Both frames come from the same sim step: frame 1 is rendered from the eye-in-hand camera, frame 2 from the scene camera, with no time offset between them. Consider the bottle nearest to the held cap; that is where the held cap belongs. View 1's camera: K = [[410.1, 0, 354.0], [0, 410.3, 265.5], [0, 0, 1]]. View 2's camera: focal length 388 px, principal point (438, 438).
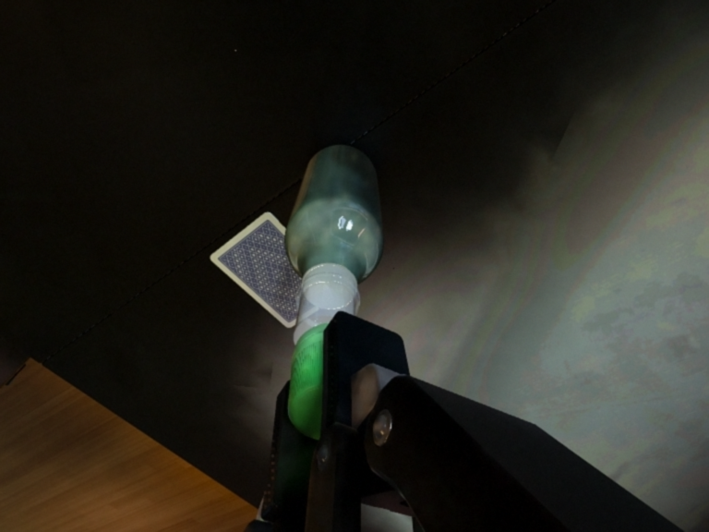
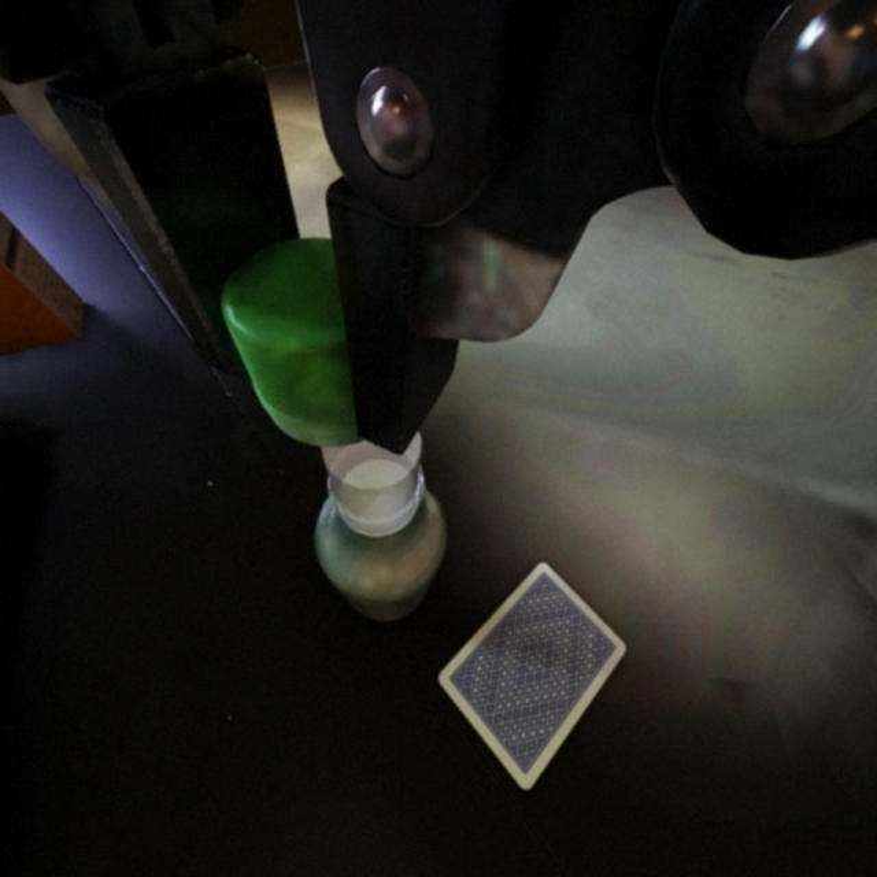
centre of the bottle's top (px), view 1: (323, 339)
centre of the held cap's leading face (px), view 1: (335, 353)
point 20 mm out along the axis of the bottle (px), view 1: (318, 385)
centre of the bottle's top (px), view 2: (372, 443)
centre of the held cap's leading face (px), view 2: (337, 390)
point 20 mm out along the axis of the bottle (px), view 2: (366, 386)
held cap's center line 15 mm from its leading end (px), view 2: (324, 328)
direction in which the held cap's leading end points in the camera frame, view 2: [-0.09, 0.53, 0.84]
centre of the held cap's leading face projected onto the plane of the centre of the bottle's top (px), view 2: (344, 424)
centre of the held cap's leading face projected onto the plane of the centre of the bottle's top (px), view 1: (337, 326)
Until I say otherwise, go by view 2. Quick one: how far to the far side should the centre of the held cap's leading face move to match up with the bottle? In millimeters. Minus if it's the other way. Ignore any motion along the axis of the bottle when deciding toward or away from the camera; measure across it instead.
-6
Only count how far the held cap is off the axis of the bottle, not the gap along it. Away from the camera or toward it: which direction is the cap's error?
Away from the camera.
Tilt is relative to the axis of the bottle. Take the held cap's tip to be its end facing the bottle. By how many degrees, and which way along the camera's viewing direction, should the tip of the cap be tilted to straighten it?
3° away from the camera
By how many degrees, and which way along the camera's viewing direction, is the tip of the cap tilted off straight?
3° toward the camera
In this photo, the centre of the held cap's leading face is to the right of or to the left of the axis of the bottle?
left
